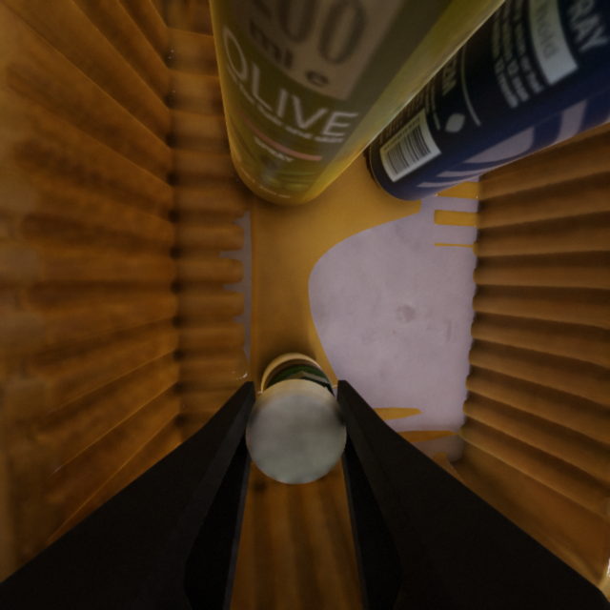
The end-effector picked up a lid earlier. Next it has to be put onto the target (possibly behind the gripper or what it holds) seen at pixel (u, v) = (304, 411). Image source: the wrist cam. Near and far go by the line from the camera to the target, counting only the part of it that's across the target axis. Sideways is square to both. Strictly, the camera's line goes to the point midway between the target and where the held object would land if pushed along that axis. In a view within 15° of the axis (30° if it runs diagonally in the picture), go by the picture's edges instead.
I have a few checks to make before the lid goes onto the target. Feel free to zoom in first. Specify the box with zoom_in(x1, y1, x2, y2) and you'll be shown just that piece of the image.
zoom_in(190, 320, 380, 510)
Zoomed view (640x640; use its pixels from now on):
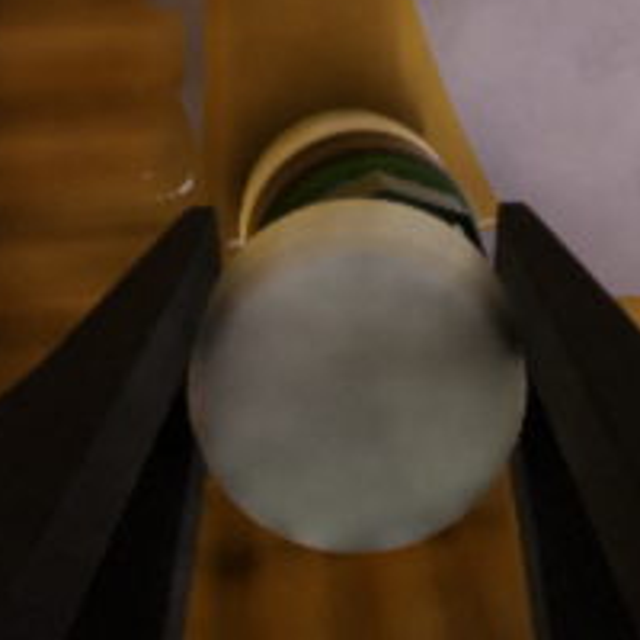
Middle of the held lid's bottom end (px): (358, 349)
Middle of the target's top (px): (386, 307)
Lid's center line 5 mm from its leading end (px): (358, 377)
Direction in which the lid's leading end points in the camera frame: [-0.02, -0.14, 0.99]
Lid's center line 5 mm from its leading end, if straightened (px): (367, 374)
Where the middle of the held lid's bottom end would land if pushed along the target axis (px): (346, 313)
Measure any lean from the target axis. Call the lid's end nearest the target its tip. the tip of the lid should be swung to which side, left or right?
left
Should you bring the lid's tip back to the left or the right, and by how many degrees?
The left, 11°
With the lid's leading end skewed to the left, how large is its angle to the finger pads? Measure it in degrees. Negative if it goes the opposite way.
0
